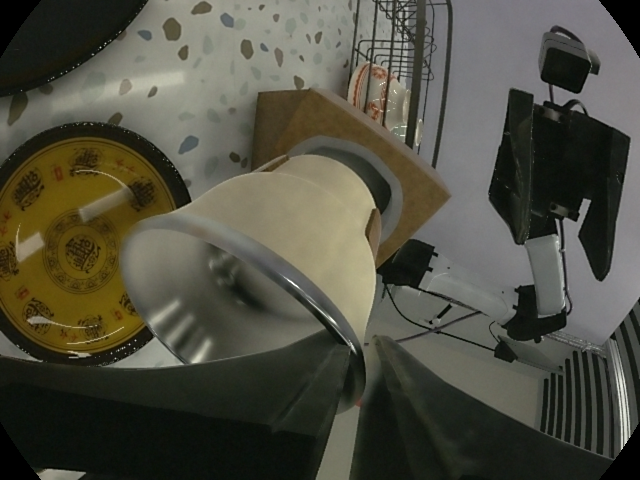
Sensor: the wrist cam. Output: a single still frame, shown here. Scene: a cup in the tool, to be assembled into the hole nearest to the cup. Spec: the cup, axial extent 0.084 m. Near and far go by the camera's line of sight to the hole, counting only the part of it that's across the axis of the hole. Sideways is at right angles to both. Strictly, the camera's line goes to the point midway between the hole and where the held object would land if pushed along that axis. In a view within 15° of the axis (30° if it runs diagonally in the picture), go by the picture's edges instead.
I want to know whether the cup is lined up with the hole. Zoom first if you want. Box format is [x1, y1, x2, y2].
[90, 60, 460, 430]
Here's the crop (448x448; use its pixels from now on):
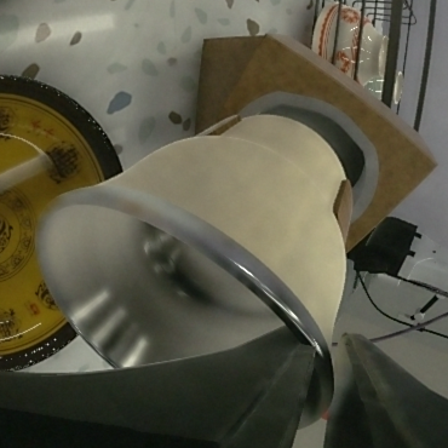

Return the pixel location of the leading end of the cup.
(271, 189)

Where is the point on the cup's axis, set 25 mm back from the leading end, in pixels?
(249, 219)

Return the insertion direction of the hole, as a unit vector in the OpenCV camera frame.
[0.24, -0.53, 0.82]

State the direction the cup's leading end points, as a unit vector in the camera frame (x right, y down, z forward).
[0.29, -0.50, 0.82]

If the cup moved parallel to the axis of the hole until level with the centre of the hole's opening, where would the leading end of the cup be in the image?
(287, 161)

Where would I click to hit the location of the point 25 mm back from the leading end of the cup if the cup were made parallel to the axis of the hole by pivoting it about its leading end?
(253, 220)

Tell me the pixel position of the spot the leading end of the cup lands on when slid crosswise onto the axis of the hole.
(282, 199)

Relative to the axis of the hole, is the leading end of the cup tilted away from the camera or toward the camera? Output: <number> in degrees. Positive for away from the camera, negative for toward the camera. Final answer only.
0.0

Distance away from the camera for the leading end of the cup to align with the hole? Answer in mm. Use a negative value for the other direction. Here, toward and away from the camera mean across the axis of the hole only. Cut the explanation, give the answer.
2.1

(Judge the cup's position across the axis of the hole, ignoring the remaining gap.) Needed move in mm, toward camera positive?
-2.1 mm

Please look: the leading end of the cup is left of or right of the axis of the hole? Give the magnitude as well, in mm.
Left, 6.3 mm

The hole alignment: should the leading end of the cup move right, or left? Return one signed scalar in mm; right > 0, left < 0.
6.3

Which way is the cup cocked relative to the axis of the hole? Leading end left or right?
Right
